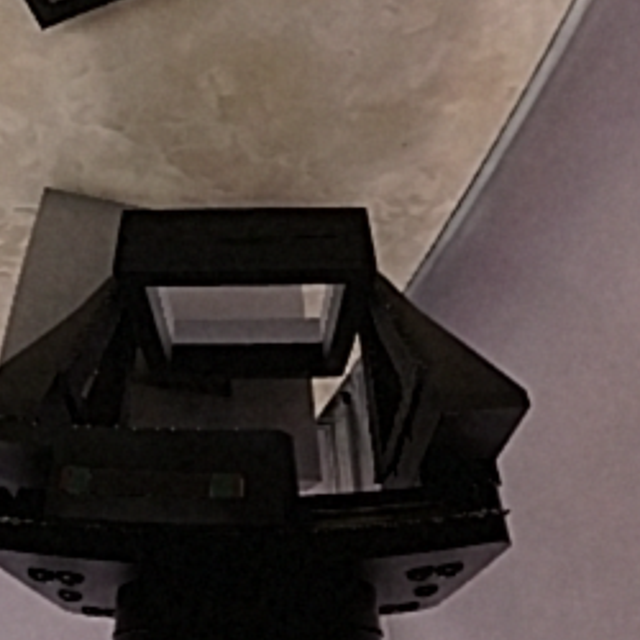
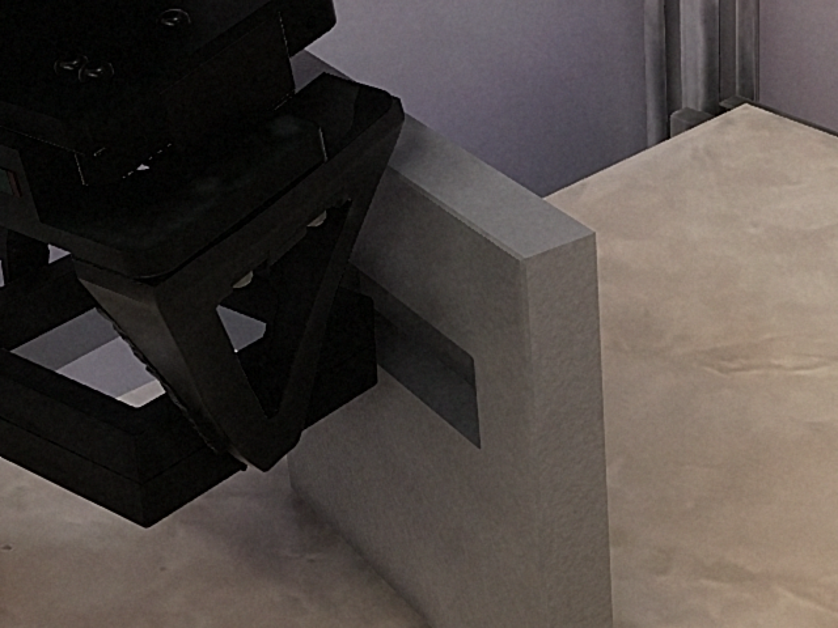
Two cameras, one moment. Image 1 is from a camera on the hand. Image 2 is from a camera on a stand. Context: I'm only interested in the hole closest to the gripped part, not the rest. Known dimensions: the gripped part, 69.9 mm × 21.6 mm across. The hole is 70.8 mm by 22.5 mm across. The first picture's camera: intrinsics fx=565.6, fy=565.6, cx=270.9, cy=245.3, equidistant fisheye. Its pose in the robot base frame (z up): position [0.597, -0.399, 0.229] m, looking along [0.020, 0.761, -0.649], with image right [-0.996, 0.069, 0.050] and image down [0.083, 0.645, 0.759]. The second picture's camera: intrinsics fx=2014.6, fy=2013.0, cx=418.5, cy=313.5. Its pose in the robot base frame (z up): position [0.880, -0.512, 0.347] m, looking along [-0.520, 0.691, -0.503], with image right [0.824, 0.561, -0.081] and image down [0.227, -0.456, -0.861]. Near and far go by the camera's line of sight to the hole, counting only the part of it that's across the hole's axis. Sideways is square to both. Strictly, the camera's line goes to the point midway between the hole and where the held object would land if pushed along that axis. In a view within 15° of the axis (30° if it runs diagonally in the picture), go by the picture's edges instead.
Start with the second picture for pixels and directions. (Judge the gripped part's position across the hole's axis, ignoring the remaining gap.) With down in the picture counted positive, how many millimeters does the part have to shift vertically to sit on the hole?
17.7 mm

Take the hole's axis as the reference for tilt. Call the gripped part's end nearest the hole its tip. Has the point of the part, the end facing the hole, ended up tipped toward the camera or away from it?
Away from it

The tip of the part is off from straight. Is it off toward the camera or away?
away

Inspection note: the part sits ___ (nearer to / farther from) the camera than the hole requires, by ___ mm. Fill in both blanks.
Farther from, 28.0 mm

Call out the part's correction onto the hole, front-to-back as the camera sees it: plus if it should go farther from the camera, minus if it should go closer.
-28.0 mm
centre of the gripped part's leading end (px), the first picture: x=247, y=354
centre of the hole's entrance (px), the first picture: x=151, y=359
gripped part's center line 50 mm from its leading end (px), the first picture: x=245, y=278
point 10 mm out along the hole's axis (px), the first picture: x=156, y=346
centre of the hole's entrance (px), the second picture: x=390, y=334
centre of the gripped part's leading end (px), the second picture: x=259, y=296
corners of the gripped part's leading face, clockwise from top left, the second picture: x=147, y=214, x=375, y=296, x=379, y=384, x=156, y=295
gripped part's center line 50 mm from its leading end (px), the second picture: x=94, y=387
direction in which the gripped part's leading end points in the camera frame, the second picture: [0.64, -0.39, 0.67]
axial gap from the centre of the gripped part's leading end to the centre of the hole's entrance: 14.9 mm
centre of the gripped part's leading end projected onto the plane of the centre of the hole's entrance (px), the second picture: x=317, y=275
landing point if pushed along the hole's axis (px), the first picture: x=235, y=372

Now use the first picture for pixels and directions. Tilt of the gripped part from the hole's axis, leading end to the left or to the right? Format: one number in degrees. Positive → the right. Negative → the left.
17

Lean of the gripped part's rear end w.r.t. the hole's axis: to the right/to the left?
left
